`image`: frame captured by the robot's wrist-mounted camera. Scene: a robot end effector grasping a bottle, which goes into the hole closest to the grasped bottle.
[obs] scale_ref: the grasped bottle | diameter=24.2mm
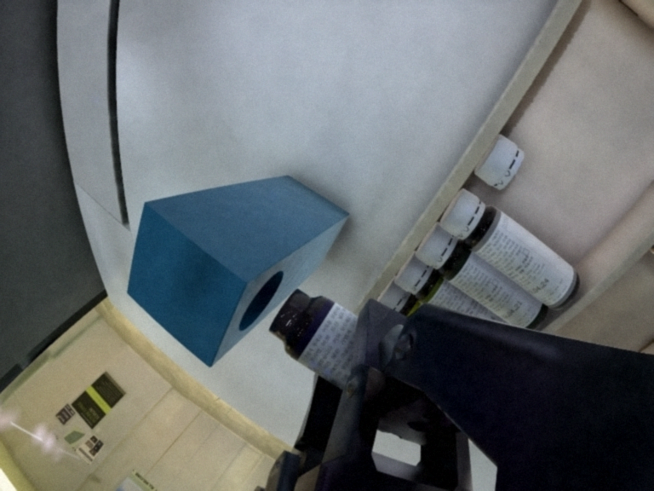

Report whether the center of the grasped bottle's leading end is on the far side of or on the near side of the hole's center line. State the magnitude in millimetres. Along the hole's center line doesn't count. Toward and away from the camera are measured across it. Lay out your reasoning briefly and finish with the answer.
Leading end at (283, 310), hole at (261, 301)
Gap along the axis ≈ 10.2 mm
Pushed straight in, it lands at (260, 293)
Its miss has a component of 5.8 px to the near side
Scale that way ≈ 0.58 px/mm
Offset = 5.8 / 0.58 = 10.0 mm
So: 10.0 mm to the near side
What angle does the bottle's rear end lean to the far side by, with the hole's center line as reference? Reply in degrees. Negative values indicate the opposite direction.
1
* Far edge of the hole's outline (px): (267, 305)
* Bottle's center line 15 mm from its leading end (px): (319, 334)
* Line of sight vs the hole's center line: 78 deg
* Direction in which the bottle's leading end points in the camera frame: [-0.84, -0.53, 0.11]
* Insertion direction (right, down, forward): [-0.83, -0.54, 0.14]
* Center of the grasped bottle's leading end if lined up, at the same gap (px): (283, 316)
